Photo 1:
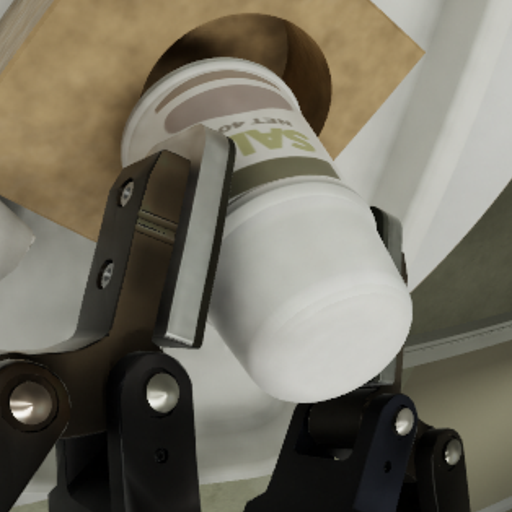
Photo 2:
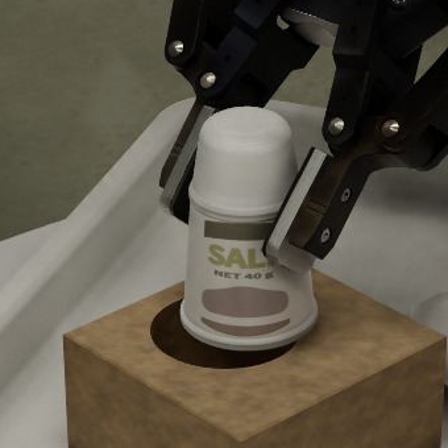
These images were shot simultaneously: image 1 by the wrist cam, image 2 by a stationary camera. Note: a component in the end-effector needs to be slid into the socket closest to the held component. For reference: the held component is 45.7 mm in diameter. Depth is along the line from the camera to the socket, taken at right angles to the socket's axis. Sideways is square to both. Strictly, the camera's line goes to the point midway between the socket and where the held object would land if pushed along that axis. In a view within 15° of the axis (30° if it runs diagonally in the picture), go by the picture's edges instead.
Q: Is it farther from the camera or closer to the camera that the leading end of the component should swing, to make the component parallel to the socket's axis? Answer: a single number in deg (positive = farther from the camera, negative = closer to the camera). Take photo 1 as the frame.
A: -0.7

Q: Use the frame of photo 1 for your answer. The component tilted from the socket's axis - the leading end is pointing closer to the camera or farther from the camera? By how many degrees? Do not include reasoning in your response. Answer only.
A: 0.7° farther

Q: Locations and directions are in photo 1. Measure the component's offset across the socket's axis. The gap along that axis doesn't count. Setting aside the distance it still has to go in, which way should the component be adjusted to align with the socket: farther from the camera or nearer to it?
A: Nearer

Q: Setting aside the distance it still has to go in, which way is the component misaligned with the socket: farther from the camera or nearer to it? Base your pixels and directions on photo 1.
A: Farther
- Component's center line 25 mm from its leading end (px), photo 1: (246, 199)

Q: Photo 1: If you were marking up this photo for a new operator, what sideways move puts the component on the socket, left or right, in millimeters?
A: Right, 9.7 mm
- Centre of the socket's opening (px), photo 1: (239, 109)
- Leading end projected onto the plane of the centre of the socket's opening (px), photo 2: (249, 318)
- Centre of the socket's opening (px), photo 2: (225, 329)
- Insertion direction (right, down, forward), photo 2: [0.00, 0.86, 0.52]
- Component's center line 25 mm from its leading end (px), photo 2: (247, 249)
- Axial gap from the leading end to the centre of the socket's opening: 1.5 mm
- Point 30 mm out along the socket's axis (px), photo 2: (225, 249)

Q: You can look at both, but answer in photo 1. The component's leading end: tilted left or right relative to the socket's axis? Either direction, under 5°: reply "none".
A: none
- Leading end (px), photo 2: (249, 315)
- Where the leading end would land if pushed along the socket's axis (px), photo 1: (211, 140)
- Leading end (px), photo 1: (212, 143)
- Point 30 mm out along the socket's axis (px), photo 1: (283, 176)

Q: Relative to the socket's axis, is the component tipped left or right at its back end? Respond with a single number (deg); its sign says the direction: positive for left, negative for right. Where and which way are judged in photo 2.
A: 1.2
